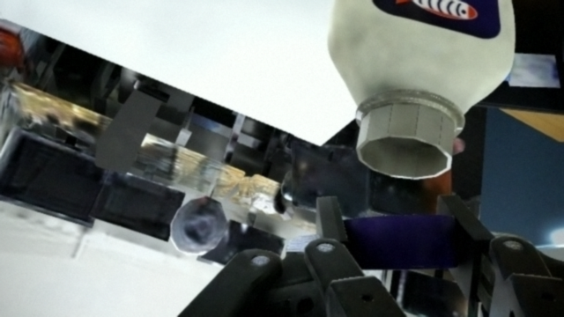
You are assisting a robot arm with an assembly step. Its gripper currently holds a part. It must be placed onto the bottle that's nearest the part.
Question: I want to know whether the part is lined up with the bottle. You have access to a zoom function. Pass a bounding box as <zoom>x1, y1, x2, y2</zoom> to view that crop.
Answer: <zoom>310, 60, 510, 260</zoom>
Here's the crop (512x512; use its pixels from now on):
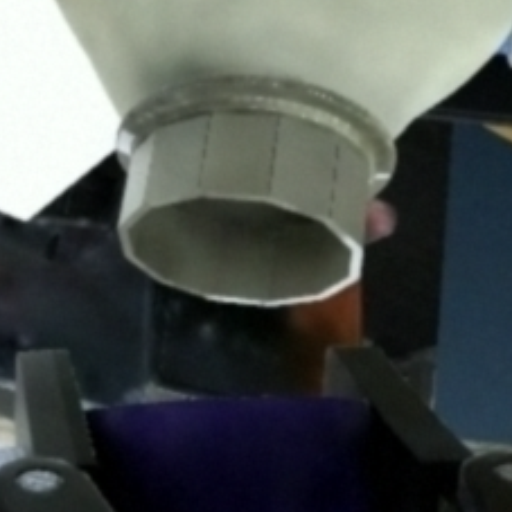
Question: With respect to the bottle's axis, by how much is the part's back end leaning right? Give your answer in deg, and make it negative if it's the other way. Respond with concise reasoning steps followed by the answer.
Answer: Leading end at (211, 408)
10 mm back along its center line: (216, 482)
If it were straight, that would be at (201, 478)
The difference has a component of 16.0 px right
At about 7.67 px/mm, that's 16.0 / 7.67 = 2.1 mm
Its back end leans asin(2.1 / 10) = 12° that way, so its leading end points left
So: 12
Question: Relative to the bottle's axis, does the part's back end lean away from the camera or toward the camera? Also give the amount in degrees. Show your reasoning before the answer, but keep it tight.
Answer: If it were straight, the part would be seen about 71° from end-on
It's seen about 85° from end-on
Its back end leans 85 - 71 = 14° away from the camera, so its leading end points toward the camera
So: Away, 14°
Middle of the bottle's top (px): (237, 253)
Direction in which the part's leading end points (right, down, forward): [-0.01, -0.97, 0.23]
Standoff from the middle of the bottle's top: 24.4 mm
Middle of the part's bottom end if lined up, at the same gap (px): (214, 409)
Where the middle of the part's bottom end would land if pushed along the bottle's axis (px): (234, 252)
